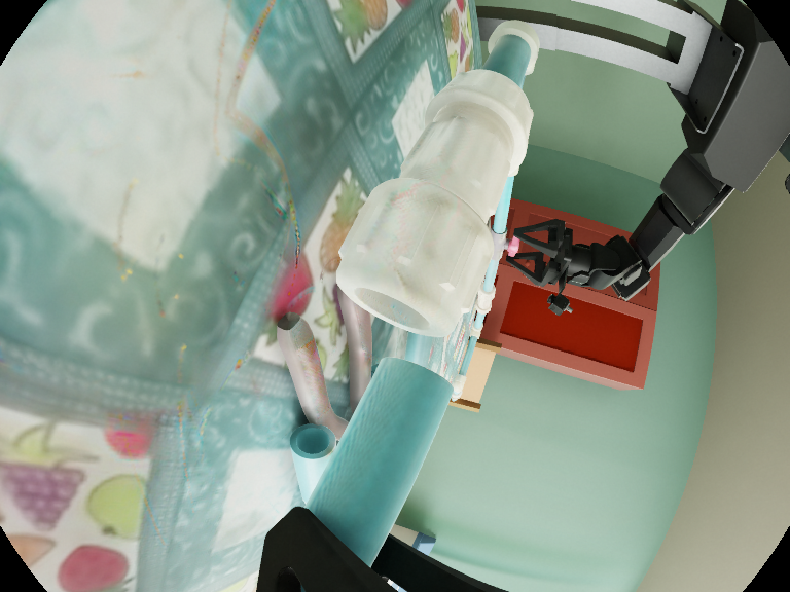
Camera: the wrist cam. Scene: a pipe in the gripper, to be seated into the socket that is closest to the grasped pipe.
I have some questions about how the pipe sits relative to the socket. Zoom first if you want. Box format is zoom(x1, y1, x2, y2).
zoom(240, 180, 620, 560)
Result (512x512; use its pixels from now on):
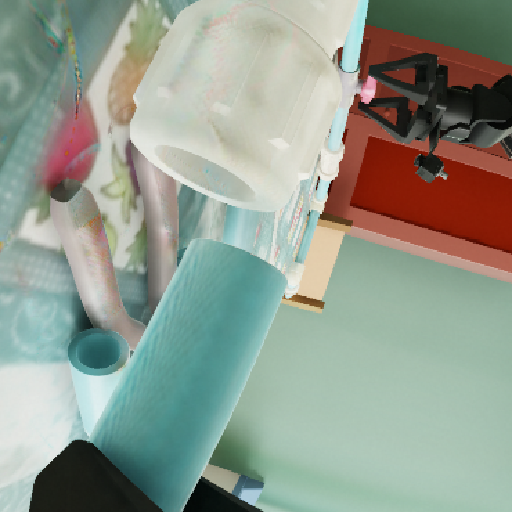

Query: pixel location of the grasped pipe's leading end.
(240, 259)

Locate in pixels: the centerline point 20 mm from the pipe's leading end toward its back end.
(197, 352)

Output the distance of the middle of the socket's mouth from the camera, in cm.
8.4 cm

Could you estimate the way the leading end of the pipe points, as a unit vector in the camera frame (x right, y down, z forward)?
[0.42, -0.79, 0.45]

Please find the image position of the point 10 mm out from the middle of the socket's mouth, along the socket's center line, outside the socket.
(181, 220)

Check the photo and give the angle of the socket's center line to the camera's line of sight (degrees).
76

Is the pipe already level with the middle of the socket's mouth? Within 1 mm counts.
no

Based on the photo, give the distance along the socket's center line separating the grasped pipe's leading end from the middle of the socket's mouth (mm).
11.7

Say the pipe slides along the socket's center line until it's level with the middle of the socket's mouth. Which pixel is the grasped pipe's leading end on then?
(264, 207)

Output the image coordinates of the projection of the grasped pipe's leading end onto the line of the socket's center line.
(177, 228)

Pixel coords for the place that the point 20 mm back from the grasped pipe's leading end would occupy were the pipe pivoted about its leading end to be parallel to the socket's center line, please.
(197, 351)

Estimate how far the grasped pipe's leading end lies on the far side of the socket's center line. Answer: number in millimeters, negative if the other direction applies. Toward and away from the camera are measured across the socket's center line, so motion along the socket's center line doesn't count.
2.8

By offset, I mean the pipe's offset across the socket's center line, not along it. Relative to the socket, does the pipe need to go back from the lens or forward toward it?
Forward toward the lens, 2.8 mm.

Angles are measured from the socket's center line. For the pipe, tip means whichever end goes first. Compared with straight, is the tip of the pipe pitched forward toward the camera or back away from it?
The tip is pitched back away from the camera.

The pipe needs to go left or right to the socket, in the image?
Left

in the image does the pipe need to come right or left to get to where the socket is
left
